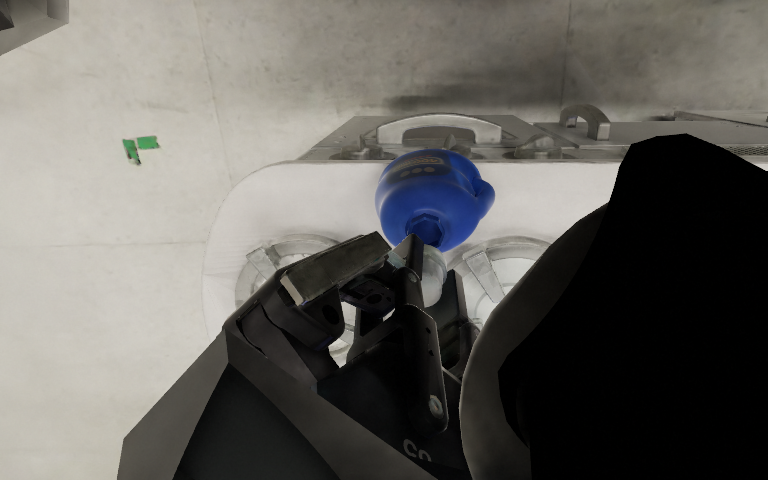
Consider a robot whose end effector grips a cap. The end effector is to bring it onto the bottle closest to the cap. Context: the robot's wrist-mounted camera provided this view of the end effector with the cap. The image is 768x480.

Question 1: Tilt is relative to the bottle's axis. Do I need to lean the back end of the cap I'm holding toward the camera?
Yes.
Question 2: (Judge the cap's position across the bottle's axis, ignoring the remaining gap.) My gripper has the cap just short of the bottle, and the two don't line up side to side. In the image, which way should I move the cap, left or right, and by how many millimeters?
Right, 2.1 mm
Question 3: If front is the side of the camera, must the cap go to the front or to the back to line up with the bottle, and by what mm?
To the front, 11.7 mm.
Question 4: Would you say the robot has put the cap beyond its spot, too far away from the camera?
Yes
